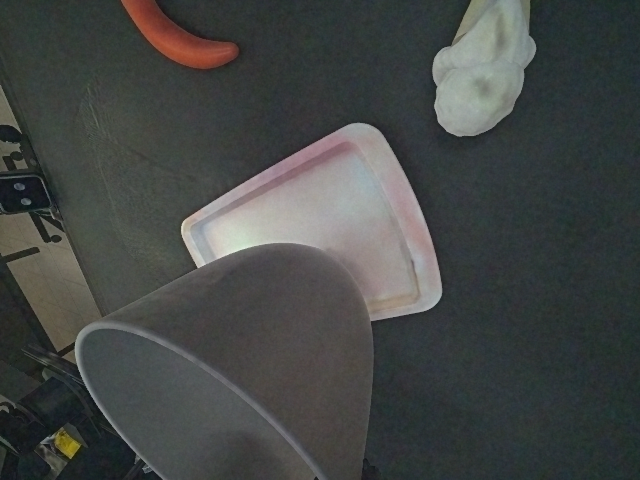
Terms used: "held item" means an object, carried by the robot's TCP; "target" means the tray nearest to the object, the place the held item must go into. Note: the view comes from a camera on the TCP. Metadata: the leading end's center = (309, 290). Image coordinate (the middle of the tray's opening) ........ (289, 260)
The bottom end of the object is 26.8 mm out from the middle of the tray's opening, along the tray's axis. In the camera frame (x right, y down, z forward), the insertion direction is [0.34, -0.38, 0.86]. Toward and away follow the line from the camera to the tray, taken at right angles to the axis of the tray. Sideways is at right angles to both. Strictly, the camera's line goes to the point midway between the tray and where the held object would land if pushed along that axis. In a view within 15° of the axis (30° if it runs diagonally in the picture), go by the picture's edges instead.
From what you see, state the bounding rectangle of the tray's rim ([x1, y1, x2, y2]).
[184, 131, 430, 333]

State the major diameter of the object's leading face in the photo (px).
103

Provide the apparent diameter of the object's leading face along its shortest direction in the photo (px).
78

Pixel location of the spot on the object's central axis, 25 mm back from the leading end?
(294, 311)

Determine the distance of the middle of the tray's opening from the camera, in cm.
21.9 cm

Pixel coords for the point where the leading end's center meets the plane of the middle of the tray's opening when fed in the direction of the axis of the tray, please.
(321, 273)

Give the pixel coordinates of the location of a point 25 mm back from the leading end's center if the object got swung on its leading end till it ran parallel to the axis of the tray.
(295, 311)

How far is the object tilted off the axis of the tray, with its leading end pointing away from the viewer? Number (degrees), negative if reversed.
-1

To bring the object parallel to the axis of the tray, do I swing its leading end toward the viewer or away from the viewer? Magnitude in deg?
1° away
